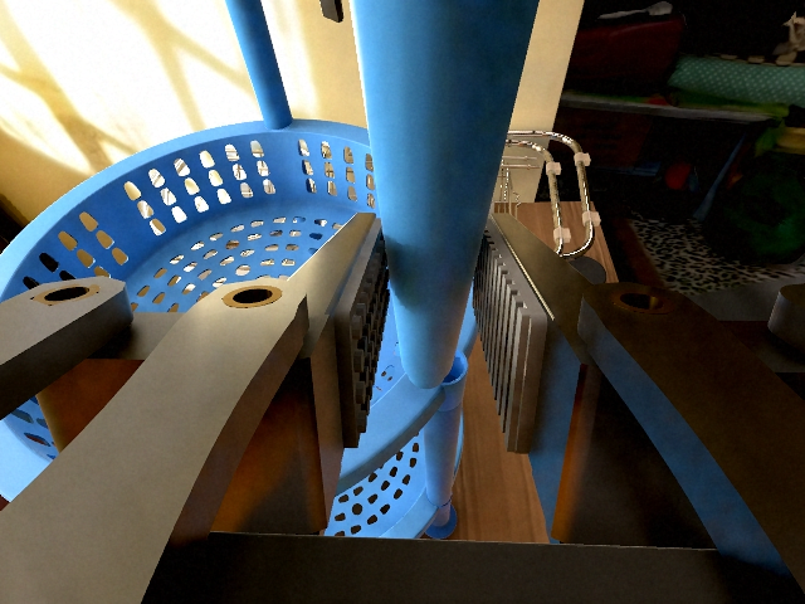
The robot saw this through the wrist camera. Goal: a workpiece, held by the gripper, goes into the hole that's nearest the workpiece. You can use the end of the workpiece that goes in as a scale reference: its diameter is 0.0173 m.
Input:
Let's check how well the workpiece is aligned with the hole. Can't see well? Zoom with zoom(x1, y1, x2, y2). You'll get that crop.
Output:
zoom(340, 230, 530, 420)
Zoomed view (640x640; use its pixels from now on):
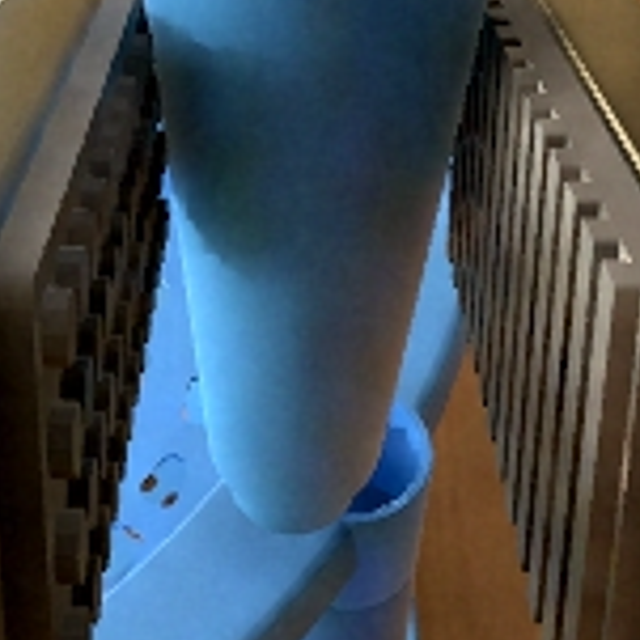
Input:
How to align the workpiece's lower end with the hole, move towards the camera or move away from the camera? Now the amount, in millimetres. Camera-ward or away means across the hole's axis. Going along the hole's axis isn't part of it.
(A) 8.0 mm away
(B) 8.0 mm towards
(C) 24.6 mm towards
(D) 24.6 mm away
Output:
A
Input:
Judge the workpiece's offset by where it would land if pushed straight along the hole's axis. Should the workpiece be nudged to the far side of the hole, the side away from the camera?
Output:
Yes
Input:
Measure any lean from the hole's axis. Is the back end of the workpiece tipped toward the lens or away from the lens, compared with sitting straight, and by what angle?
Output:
Toward the lens, 13°
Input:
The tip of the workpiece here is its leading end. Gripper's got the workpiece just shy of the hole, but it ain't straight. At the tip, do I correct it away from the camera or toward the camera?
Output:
Toward
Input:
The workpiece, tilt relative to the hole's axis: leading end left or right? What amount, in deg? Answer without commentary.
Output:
2° left
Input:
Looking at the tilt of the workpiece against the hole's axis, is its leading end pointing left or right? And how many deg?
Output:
2° left
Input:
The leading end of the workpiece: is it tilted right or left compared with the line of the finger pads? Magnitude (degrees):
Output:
0°
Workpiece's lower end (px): [293, 472]
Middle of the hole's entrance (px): [350, 449]
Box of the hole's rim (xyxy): [279, 389, 420, 513]
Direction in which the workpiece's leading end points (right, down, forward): [0.04, 0.41, 0.91]
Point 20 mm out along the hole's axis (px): [352, 372]
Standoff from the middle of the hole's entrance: 7.9 mm
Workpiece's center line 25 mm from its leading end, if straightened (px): [290, 370]
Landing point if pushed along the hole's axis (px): [294, 500]
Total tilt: 13°
